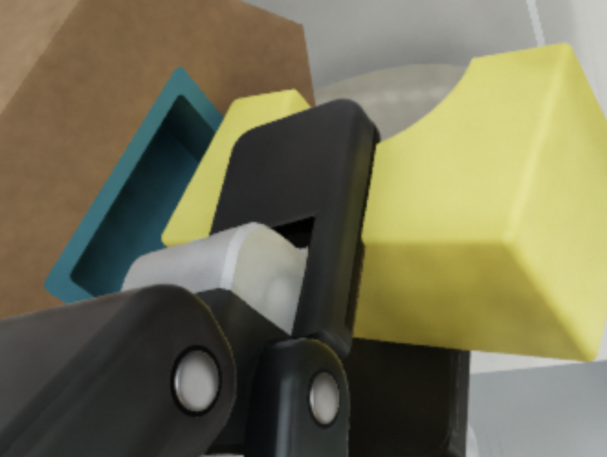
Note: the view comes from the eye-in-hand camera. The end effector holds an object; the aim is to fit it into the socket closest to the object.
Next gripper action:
Tilt the object's tail end 10 degrees down in the image and 8 degrees away from the camera, pivoting on its leading end. Roll it 3 degrees counterclockwise, as seen from its tail end. Move the object 5.9 mm down in the image and 7.2 mm toward the camera. Then guide it straight in.

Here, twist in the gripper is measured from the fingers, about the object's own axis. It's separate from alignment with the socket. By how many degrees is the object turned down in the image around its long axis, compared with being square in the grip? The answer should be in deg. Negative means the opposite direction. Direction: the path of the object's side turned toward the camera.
-1

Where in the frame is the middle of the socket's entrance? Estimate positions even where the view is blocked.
(187,236)

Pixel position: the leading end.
(250,217)

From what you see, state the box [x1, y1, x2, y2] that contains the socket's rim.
[67, 91, 277, 365]

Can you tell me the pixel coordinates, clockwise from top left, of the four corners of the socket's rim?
(180,91), (277,205), (193,365), (67,278)

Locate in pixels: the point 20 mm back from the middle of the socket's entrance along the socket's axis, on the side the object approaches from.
(278,260)

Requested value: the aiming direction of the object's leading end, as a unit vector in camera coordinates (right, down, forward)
[-0.76, 0.00, 0.65]

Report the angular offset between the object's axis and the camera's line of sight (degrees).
44

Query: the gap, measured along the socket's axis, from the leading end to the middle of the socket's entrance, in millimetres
6.7

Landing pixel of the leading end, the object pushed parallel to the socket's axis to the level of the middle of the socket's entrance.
(222,210)
